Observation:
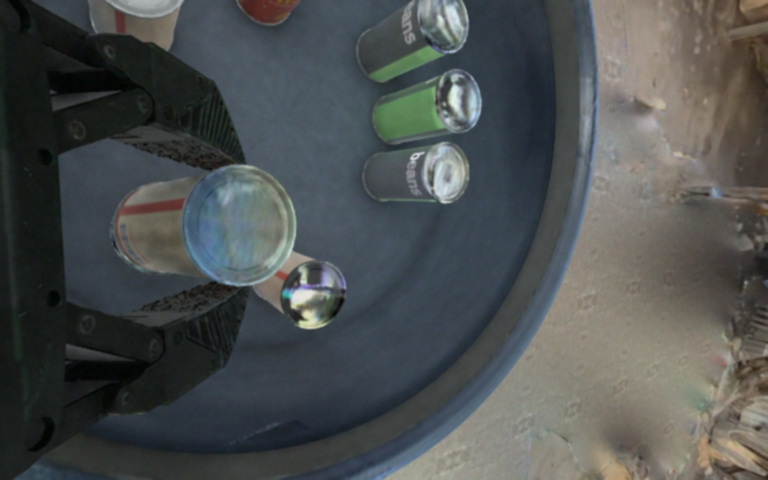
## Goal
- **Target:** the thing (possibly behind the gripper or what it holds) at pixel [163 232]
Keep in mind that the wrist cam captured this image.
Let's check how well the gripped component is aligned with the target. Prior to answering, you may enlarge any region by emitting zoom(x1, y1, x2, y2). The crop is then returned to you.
zoom(40, 120, 260, 340)
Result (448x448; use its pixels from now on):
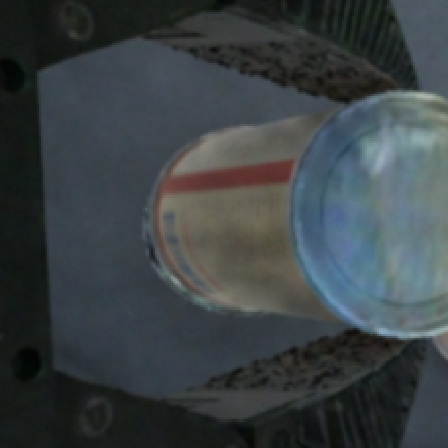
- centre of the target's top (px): (250, 228)
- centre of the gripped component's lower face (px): (255, 219)
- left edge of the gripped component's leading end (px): (147, 223)
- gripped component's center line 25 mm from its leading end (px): (293, 218)
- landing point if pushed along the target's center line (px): (252, 216)

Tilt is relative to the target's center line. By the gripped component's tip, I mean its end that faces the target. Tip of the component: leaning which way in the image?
Left

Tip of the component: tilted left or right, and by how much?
Left by 16°

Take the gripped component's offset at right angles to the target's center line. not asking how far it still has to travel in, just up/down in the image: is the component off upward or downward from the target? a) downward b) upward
b

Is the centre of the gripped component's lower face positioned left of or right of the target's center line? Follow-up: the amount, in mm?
0.7 mm right

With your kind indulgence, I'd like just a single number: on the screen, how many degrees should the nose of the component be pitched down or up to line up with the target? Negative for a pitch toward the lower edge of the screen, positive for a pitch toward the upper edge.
+4°
